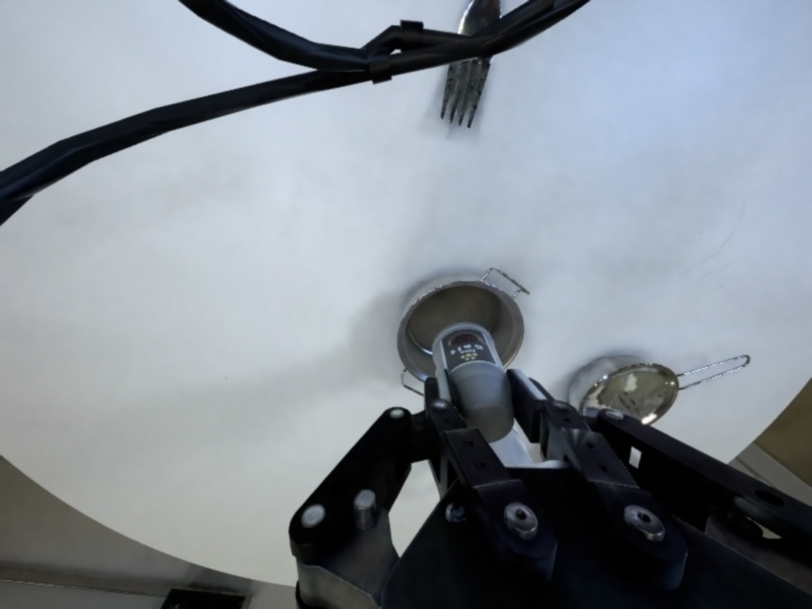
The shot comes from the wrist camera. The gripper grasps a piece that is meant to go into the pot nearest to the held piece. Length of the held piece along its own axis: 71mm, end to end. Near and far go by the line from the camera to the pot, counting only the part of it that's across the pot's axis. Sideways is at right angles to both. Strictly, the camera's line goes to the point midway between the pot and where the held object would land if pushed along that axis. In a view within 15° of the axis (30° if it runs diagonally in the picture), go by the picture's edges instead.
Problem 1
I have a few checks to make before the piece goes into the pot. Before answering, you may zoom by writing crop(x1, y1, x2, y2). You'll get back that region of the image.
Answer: crop(340, 230, 620, 510)
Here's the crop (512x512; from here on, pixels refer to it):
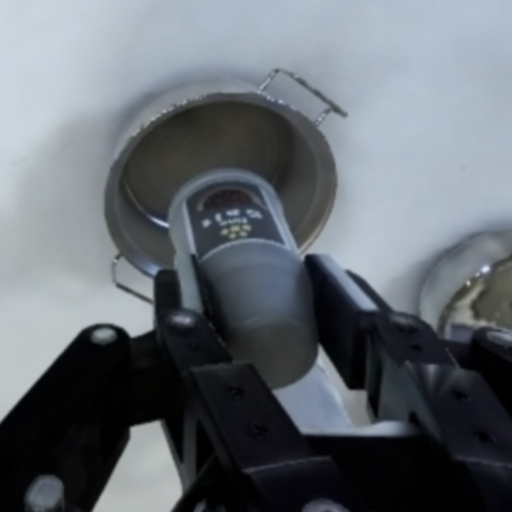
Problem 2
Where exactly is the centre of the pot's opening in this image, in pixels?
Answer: (220, 201)
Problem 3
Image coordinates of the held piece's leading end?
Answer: (223, 217)
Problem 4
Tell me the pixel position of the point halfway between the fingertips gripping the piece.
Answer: (246, 280)
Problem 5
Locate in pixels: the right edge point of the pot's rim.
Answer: (331, 159)
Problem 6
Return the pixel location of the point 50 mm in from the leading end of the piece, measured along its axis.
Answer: (251, 303)
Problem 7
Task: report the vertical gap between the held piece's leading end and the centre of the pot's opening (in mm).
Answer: 17.1 mm
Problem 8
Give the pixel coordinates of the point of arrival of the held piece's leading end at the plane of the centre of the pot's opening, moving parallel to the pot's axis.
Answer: (214, 194)
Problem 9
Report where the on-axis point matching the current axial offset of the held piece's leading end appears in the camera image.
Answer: (230, 225)
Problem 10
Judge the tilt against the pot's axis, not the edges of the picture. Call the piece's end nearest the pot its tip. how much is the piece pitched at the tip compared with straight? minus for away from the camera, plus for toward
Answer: -5°
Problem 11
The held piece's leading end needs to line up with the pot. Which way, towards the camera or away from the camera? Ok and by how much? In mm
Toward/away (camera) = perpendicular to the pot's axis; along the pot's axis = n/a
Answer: Away, 4.9 mm
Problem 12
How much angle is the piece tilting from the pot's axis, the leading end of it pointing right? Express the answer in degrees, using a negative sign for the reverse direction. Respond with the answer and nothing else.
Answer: 2
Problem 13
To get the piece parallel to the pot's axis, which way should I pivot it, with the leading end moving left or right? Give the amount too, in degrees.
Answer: Left, 2°
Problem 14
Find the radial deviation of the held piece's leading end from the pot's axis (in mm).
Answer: 5.1 mm
